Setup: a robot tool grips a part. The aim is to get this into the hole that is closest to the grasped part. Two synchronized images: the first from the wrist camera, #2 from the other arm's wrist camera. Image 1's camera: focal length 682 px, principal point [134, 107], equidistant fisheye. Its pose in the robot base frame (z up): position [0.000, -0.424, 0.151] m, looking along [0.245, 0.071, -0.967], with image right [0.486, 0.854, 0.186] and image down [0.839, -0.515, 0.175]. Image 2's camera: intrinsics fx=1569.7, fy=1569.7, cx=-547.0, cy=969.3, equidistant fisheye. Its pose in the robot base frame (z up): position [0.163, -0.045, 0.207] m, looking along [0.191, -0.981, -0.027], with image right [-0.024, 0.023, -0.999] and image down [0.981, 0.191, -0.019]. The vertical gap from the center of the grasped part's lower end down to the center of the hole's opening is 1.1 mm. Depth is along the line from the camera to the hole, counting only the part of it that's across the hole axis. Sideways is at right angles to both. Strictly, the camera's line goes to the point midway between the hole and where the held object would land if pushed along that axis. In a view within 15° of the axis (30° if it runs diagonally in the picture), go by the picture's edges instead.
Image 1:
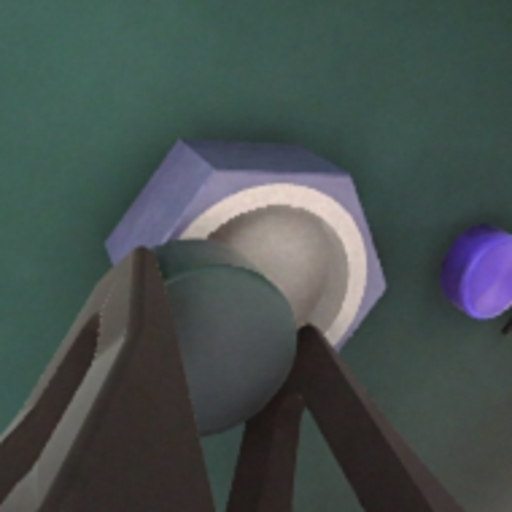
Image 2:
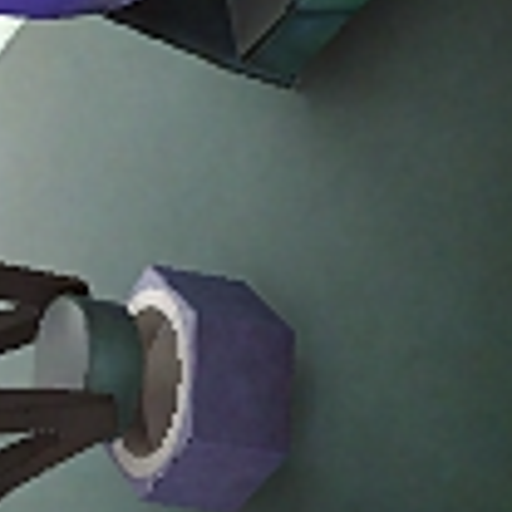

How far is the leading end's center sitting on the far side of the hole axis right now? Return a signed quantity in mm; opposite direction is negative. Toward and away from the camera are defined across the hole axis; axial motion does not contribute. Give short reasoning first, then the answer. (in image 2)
Image 2: leading end at [111, 373], hole at [145, 382]
Image 1: leading end at [183, 323], hole at [266, 292]
Let g be the gap along the axis, d the offset away from image 2's camera, and s the offset downward in image 2
s ≈ -1.0 mm
In image 2 it looks 9.2 mm out along the axis: 0.9 g + 0.43 d = 9.2
In image 1 it looks -17.2 mm across the axis (right is positive): -0.93 d - 0.38 s = -17.2
Solving: g = 1.2 mm, d = 18.9 mm
Answer: 18.9
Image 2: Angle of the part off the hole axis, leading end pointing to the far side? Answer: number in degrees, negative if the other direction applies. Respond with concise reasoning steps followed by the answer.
If it were straight, the part would be seen about 66° from end-on
It's seen about 65° from end-on
Its tail end leans 66 - 65 = 1° to the near side, so its leading end points to the far side
Answer: 1
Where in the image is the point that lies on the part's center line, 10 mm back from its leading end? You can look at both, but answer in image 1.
[197, 346]
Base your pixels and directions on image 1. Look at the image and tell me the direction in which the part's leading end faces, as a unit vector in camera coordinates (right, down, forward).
[-0.20, -0.16, 0.97]
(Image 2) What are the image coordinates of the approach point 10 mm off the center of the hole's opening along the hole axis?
[109, 376]
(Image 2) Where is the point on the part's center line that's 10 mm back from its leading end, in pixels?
[77, 368]
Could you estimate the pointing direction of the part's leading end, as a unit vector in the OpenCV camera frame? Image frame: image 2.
[1.00, 0.02, 0.04]
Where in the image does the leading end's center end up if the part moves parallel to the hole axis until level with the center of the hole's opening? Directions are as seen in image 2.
[115, 373]
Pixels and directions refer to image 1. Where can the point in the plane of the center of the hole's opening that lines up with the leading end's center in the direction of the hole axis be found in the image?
[182, 321]
